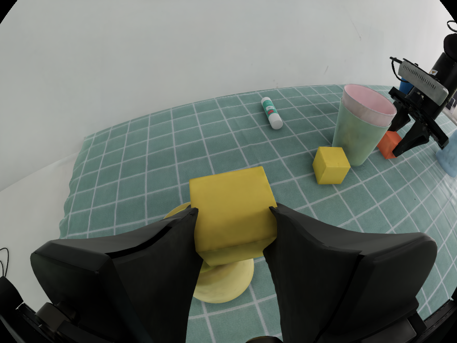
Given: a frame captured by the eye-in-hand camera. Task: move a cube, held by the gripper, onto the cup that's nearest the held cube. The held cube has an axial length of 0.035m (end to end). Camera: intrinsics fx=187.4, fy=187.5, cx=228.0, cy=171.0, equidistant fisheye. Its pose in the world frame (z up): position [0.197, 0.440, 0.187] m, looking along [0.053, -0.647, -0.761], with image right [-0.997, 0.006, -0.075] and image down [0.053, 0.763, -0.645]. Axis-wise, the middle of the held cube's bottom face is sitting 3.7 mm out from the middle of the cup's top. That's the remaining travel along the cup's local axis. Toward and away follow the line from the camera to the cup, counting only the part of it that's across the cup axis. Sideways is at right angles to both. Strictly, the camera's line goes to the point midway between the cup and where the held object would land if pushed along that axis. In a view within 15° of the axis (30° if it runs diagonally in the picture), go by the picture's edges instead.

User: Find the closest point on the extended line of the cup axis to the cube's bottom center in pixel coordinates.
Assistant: (194, 235)
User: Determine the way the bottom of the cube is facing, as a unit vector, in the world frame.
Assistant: [0.02, -0.04, -1.00]
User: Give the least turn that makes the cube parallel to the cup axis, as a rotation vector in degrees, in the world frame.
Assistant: [2, 1, 0]
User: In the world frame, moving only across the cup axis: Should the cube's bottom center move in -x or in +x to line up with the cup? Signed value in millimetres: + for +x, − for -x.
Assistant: 23.7
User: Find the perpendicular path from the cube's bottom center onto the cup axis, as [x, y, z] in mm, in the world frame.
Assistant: [23.7, 1.6, 0.0]
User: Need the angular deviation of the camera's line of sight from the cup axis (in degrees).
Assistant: 24°
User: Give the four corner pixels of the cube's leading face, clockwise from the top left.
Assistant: (201, 211), (257, 201), (272, 253), (209, 266)
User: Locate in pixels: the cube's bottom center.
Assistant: (235, 232)
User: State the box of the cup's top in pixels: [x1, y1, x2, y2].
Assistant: [154, 200, 240, 282]
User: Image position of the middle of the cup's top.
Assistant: (195, 237)
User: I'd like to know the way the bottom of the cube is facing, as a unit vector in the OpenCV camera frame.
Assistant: [0.06, 0.61, 0.79]
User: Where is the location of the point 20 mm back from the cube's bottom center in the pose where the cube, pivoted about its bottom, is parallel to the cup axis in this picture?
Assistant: (233, 217)
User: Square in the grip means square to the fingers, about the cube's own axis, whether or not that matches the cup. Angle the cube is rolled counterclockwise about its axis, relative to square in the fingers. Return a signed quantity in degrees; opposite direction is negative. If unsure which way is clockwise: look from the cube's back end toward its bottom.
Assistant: 11
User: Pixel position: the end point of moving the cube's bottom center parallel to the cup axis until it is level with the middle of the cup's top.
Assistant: (235, 234)
